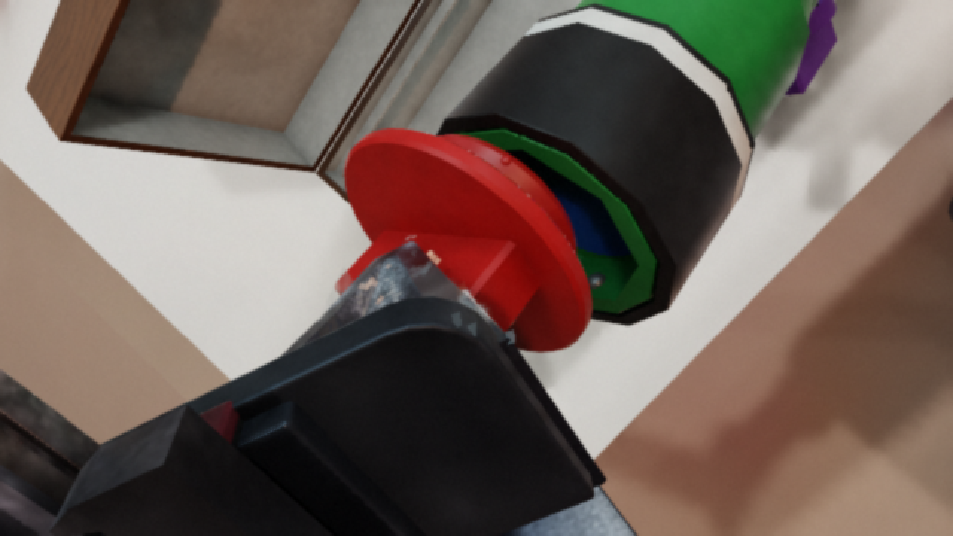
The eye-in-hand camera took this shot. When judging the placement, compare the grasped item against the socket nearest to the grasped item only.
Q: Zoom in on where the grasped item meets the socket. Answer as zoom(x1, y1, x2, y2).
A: zoom(270, 0, 700, 430)
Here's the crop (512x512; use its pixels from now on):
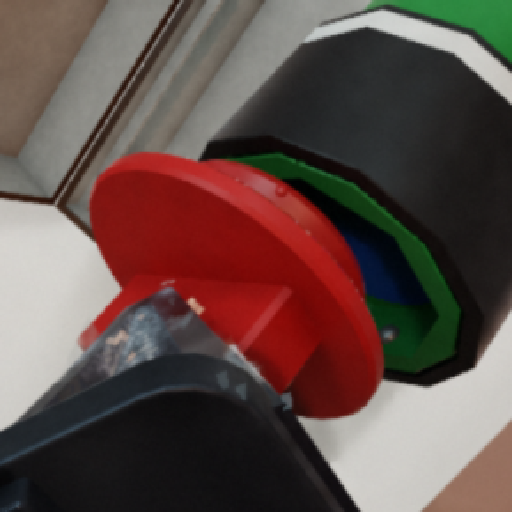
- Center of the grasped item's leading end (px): (268, 250)
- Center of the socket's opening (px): (323, 272)
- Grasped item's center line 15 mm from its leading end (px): (217, 310)
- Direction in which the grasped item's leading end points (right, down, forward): [0.57, -0.70, 0.44]
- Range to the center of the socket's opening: 14.9 cm
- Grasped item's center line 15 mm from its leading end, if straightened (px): (217, 311)
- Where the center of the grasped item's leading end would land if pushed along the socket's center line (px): (283, 231)

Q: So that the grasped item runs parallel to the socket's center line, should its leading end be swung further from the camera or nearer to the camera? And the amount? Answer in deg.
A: Nearer, 2°

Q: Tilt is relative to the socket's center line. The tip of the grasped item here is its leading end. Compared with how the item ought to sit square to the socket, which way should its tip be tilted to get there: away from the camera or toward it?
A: Toward it

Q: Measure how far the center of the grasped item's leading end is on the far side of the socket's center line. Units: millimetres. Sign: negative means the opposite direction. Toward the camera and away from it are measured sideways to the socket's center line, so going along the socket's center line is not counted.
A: -2.4

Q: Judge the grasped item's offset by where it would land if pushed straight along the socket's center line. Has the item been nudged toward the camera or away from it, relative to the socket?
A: Toward it
